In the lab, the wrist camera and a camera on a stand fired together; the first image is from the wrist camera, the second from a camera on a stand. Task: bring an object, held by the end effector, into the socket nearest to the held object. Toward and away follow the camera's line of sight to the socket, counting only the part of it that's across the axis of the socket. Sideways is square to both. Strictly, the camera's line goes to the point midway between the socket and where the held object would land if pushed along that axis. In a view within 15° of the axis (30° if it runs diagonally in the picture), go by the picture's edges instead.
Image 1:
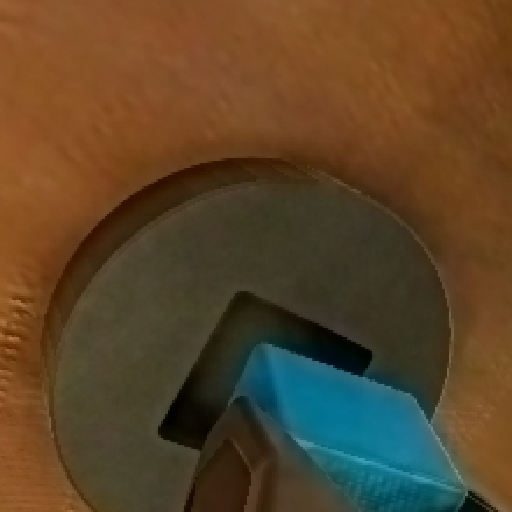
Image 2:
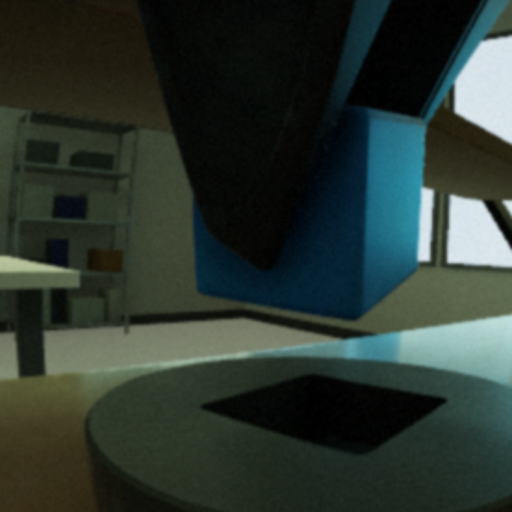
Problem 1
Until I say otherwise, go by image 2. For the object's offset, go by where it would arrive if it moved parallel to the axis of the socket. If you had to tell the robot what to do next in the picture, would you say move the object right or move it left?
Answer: I'd say move it right.

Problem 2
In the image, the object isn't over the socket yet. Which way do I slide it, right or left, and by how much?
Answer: Right, 3.5 mm

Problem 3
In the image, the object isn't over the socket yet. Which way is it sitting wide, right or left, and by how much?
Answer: Left, 3.5 mm

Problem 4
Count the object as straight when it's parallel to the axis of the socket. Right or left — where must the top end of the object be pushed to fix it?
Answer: It must be pushed to the right.

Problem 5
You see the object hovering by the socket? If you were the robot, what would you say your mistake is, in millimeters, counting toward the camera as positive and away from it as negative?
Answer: +1.4 mm

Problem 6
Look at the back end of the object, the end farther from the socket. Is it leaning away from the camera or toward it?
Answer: Toward it

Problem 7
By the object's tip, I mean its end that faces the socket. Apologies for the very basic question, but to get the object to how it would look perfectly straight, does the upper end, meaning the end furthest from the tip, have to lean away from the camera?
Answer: Yes
